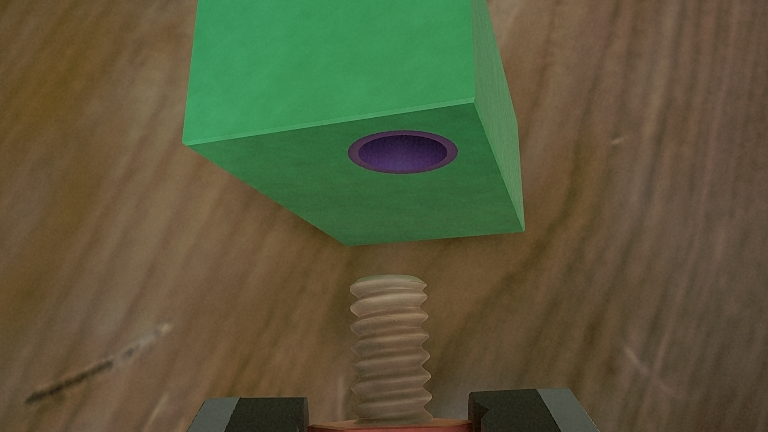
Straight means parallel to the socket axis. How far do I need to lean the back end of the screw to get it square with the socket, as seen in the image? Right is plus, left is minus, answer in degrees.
-2°

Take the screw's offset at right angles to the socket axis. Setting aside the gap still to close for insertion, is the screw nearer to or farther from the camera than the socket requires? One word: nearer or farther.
farther

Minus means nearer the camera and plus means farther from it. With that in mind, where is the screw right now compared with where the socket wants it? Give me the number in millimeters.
+3.2 mm

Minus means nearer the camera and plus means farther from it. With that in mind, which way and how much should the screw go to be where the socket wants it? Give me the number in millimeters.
-3.2 mm

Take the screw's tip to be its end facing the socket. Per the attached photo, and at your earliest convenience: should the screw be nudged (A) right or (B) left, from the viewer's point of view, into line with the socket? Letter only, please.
A

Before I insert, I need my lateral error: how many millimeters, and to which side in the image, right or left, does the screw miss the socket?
2.4 mm, left
